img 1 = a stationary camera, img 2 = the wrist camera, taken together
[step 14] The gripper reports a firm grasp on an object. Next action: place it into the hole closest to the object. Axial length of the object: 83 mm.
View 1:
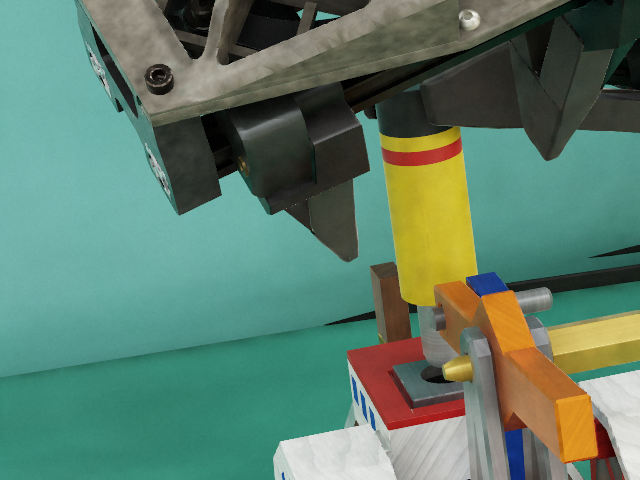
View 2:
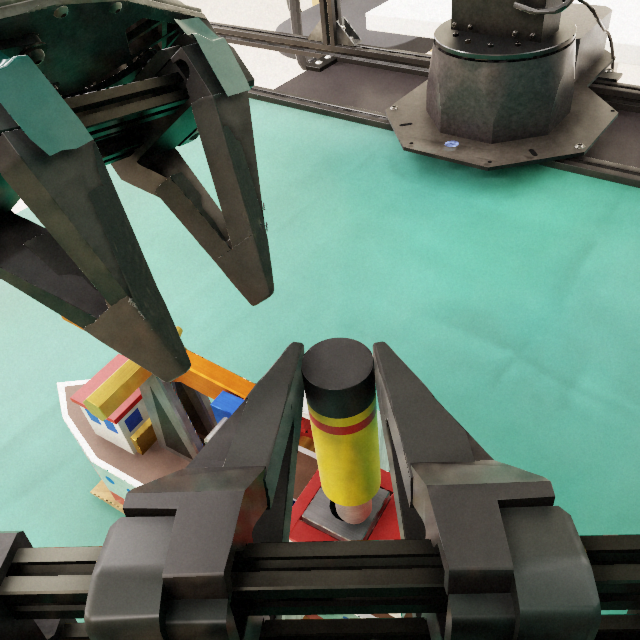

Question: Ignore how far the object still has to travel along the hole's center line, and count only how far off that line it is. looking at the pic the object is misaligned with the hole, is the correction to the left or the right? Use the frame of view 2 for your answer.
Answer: to the left
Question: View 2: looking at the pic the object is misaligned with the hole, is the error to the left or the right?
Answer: to the right
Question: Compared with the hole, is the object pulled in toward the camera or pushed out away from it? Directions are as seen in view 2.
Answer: Pulled in
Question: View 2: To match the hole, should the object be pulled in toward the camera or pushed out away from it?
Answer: Pushed out
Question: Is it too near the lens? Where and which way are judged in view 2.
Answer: Yes
